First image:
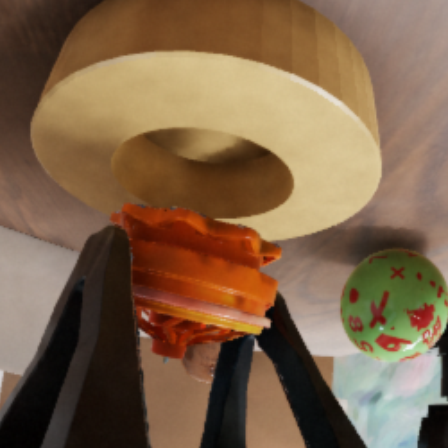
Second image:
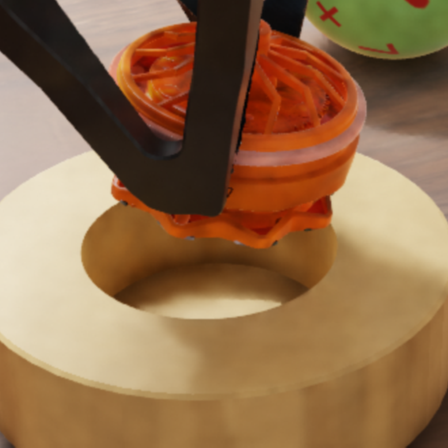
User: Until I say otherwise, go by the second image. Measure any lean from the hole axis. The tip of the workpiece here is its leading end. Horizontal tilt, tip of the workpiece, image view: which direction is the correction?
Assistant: Right

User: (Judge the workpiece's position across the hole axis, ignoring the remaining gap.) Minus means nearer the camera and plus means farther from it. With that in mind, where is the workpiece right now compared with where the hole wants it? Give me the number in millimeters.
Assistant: +2 mm

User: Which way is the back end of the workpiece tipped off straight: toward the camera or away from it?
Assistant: The back end is tipped toward the camera.

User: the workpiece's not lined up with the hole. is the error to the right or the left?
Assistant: to the right
